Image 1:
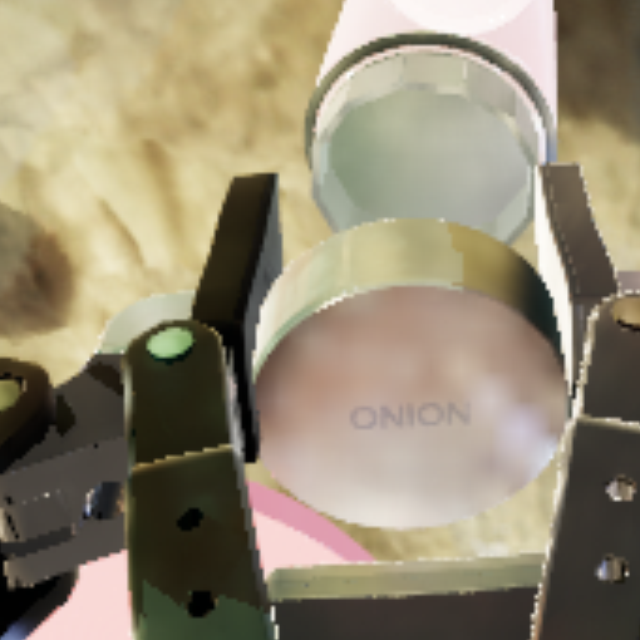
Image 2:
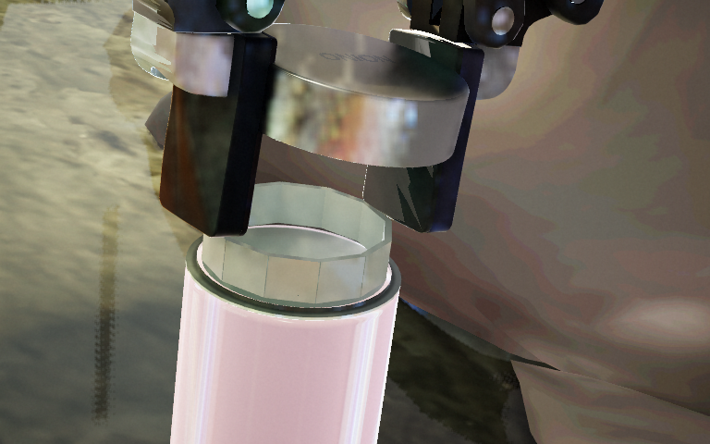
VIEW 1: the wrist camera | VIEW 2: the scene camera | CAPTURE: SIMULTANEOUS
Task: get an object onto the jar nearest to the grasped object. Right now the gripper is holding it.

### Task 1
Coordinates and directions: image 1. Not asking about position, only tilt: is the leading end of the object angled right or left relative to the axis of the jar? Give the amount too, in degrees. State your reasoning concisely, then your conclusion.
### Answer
Leading end at [408, 341]
10 mm back along its center line: [409, 397]
If it were straight, that would be at [400, 397]
The difference has a component of 8.8 px right
At about 7.42 px/mm, that's 8.8 / 7.42 = 1.2 mm
Its rear end leans asin(1.2 / 10) = 7° that way, so its leading end points left
Answer: left, 7°

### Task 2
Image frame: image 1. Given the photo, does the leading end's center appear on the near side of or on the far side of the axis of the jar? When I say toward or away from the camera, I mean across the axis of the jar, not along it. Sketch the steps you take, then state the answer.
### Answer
Image 1: leading end at [408, 341], jar at [424, 182]
Image 2: leading end at [340, 123], jar at [300, 219]
Let g be the gap along the axis, d the offset away from image 1's camera, and s the offset to the right in image 1
s ≈ 1.2 mm
In image 1 it looks 22.0 mm out along the axis: 0.59 g + 0.8 d = 22.0
In image 2 it looks 18.6 mm out along the axis: 0.91 g - 0.36 d + 0.18 s = 18.6
Solving: g = 24.1 mm, d = 9.8 mm
Answer: far side
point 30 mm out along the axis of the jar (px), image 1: [403, 317]
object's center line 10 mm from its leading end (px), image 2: [352, 73]
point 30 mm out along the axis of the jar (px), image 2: [317, 75]
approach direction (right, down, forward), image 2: [-0.12, 0.91, 0.40]
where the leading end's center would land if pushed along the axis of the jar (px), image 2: [325, 240]
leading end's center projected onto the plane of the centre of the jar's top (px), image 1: [424, 232]
